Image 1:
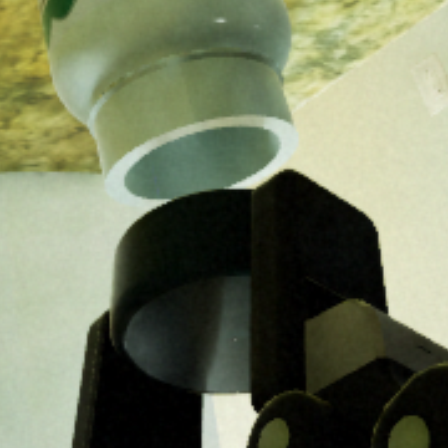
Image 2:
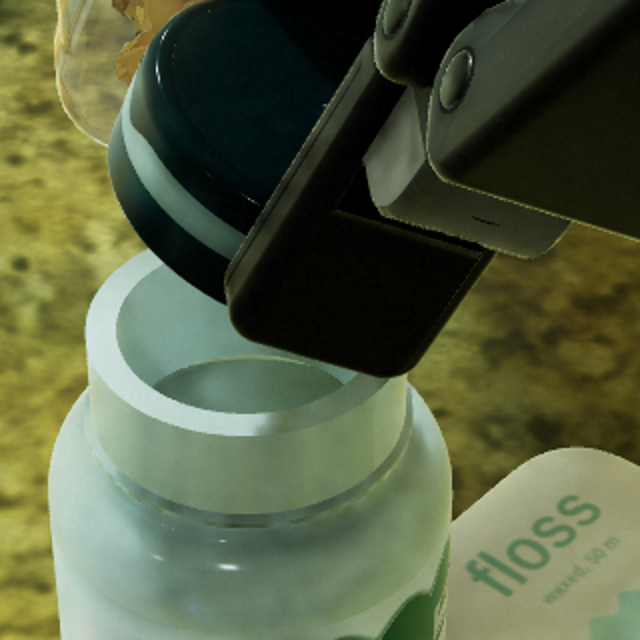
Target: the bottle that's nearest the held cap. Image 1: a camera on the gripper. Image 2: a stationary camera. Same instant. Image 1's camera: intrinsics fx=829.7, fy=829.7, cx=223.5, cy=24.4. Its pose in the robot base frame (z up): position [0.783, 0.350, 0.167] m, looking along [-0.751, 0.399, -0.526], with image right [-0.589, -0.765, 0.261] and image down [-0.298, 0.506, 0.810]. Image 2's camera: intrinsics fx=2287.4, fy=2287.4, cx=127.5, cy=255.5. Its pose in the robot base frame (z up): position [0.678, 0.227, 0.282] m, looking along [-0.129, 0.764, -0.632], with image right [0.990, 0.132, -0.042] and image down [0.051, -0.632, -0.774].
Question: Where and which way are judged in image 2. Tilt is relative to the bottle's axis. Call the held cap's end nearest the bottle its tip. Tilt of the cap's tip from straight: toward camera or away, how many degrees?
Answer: Away, 3.2°
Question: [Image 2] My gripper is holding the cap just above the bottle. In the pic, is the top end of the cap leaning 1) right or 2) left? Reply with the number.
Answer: 1
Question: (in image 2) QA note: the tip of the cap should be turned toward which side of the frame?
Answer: Right
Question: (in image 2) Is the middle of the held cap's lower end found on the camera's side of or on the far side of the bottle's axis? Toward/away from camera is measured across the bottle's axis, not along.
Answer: Camera's side
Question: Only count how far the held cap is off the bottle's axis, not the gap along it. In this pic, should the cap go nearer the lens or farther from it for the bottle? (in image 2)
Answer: Farther
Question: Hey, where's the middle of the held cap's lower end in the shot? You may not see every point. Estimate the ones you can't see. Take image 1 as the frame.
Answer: [230, 261]
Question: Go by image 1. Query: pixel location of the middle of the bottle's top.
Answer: [203, 166]
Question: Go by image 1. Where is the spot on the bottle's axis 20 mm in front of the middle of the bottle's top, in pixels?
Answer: [231, 266]
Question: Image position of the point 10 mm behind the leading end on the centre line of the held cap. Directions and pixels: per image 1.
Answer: [233, 313]
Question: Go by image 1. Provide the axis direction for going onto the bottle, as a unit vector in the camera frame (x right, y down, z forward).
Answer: [-0.26, -0.81, 0.53]
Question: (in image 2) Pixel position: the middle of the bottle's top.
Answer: [246, 323]
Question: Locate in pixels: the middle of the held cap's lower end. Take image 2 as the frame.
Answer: [278, 202]
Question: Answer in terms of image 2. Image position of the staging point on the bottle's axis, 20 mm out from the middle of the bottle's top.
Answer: [244, 190]
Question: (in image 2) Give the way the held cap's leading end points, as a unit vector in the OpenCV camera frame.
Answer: [-0.32, 0.69, 0.65]
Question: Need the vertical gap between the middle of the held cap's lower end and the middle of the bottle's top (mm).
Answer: 21 mm
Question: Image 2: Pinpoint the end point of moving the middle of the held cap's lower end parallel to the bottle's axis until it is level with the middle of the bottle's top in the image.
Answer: [278, 340]
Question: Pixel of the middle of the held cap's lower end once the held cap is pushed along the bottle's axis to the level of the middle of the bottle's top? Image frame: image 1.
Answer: [201, 156]
